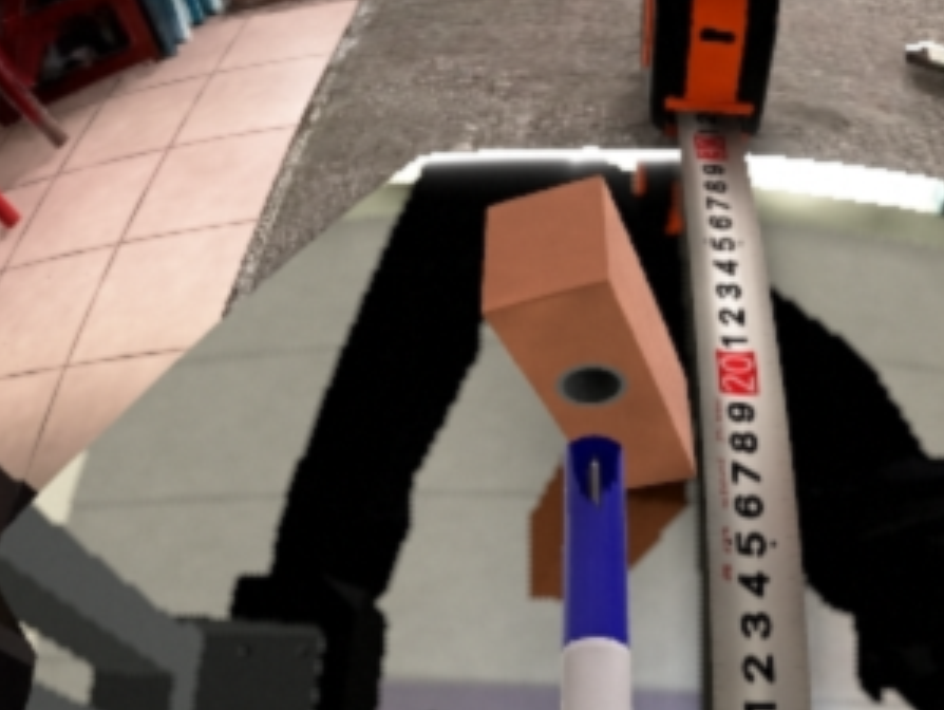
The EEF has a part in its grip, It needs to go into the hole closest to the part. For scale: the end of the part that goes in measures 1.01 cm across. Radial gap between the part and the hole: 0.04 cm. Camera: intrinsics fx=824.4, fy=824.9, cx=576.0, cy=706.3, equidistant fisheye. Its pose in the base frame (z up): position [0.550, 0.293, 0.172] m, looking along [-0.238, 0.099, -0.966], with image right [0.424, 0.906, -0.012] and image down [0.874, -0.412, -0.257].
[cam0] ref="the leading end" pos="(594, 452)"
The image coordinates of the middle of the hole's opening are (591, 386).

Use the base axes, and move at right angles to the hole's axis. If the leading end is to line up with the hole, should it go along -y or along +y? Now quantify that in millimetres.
+y, 0.2 mm
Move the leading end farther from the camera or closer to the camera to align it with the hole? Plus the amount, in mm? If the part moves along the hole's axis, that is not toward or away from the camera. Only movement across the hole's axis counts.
farther, 3.9 mm
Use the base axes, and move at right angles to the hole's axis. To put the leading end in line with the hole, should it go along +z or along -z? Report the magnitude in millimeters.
-z, 3.9 mm
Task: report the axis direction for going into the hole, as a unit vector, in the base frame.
[-0.92, 0.40, 0.00]
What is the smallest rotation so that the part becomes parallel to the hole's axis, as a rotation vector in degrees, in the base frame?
[3, 6, 1]
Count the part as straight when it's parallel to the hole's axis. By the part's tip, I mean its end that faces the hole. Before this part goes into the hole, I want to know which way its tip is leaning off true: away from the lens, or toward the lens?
Away from the lens
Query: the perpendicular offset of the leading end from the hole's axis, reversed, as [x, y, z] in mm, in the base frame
[0.1, 0.2, -3.9]
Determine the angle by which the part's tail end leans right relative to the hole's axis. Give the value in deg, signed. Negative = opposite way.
-1
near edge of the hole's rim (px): (590, 368)
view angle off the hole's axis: 53 degrees
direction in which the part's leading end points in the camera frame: [0.00, -0.93, 0.36]
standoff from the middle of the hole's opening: 17.6 mm
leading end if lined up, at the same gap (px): (594, 464)
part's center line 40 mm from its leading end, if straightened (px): (602, 672)
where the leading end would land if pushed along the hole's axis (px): (590, 373)
